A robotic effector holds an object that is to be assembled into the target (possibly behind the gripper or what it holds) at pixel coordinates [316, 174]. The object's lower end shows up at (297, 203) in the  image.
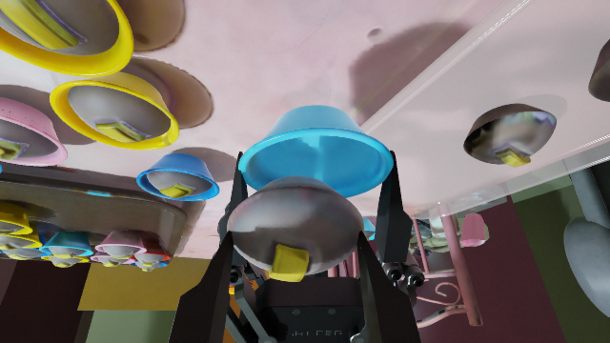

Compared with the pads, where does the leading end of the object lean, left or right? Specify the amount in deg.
0°

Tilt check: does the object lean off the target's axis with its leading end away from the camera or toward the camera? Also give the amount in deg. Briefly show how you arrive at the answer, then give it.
If it were straight, the object would be seen about 69° from end-on
It's seen about 49° from end-on
Its rear end leans 69 - 49 = 20° toward the camera, so its leading end points away from the camera
=> Away, 20°

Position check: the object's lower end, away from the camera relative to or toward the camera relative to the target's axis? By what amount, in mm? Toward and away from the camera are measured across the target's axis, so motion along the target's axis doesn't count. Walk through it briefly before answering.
Leading end at (297, 203), target at (316, 174)
Gap along the axis ≈ 12.6 mm
Pushed straight in, it lands at (297, 181)
Its miss has a component of 6.1 px away from the camera
Scale that way ≈ 0.84 px/mm
Offset = 6.1 / 0.84 = 7.3 mm
=> Away, 7.3 mm

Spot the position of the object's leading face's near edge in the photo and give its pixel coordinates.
(295, 173)

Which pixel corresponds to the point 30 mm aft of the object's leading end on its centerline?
(296, 256)

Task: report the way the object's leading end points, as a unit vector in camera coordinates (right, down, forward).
[-0.01, -0.69, 0.73]

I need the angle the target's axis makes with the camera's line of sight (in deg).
64°

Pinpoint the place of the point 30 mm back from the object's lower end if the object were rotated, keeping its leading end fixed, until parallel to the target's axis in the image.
(297, 264)

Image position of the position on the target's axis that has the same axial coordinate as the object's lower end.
(317, 198)
